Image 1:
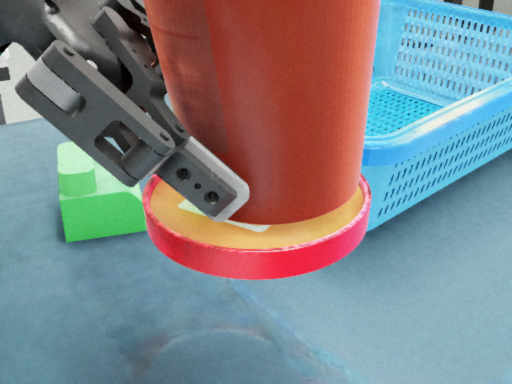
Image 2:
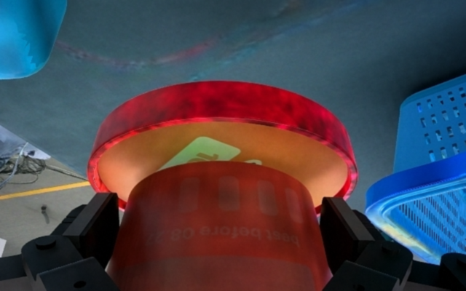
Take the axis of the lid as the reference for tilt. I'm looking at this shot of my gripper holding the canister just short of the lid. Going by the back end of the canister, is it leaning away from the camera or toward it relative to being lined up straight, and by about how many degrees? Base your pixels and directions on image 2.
Toward the camera, 4°
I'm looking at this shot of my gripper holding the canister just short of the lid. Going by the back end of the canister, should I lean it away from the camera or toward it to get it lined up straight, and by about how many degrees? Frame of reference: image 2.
Away from the camera, 4°
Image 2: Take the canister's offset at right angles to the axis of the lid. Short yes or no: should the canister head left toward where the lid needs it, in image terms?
No
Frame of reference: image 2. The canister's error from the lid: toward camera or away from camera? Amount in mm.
Away from camera, 9.9 mm.
